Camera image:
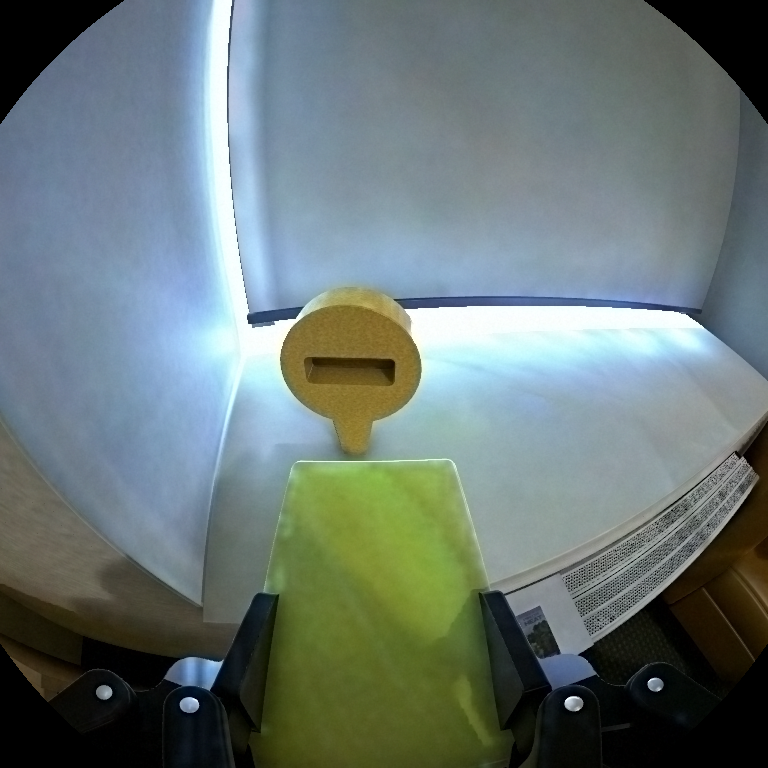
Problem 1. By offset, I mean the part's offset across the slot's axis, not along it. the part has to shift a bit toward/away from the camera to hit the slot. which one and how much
away, 31.5 mm

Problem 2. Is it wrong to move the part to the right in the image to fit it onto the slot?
Yes

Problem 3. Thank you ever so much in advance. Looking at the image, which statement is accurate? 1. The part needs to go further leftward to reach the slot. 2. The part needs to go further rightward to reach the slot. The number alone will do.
1

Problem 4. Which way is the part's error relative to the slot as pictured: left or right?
Right

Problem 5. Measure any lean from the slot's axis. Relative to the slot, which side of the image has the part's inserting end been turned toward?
Left

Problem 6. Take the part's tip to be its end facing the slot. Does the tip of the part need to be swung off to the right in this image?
Yes.

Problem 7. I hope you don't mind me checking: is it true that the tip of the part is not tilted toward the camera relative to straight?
Yes

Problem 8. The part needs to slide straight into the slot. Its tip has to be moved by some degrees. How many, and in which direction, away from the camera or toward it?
8.7 degrees, toward the camera.

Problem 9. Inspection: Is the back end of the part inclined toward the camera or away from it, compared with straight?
The back end is inclined 8.7° toward the camera.
